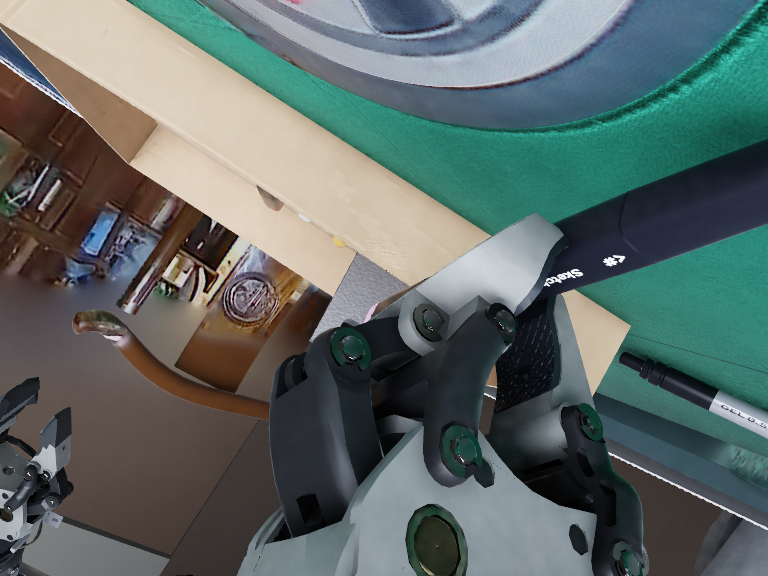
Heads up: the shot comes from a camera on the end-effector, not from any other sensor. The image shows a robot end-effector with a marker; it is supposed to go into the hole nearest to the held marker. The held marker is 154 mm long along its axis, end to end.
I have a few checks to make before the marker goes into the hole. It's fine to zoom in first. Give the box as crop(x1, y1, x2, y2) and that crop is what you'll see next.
crop(310, 250, 420, 360)
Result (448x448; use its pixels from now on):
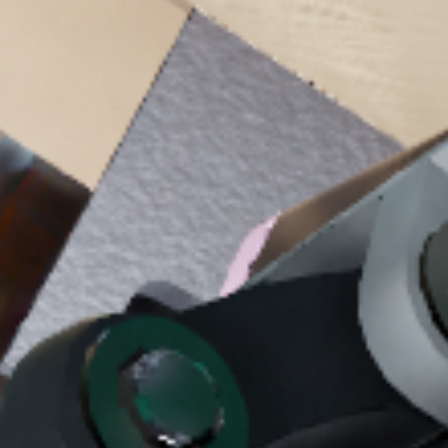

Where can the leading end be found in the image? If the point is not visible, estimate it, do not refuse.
[279, 301]

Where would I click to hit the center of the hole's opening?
[168, 344]

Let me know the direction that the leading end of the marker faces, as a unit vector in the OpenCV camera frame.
[-0.52, 0.24, 0.82]

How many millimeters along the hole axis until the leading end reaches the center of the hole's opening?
Can't tell exactly when looking along the axis: about 108 to 145 mm. A side view would settle it.

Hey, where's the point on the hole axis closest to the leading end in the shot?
[271, 301]

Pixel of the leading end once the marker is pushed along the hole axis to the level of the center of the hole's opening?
[174, 344]
